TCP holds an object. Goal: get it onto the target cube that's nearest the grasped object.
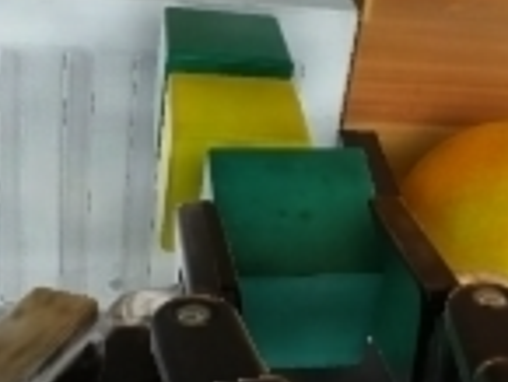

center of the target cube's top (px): (235, 201)
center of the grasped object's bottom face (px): (275, 199)
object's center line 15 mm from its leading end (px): (286, 261)
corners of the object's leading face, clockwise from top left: (206, 146), (363, 146), (334, 245), (194, 247)
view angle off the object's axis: 50°
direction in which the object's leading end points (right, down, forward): [-0.05, -0.69, 0.72]
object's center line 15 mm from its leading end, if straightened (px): (286, 246)
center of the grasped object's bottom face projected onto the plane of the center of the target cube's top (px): (267, 165)
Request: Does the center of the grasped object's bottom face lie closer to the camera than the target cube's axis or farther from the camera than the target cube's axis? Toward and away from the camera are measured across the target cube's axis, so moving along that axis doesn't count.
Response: closer
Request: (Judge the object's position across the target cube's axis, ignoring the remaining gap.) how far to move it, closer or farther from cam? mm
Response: farther, 7 mm
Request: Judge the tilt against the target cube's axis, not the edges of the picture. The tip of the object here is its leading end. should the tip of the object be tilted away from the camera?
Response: yes
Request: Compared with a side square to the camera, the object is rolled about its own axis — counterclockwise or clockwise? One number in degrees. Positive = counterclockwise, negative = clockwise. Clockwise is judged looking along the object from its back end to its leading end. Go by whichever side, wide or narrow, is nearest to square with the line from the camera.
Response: -14
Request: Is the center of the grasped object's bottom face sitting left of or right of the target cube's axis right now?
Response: right
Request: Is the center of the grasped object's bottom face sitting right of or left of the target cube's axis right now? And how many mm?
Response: 8 mm right
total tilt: 14°
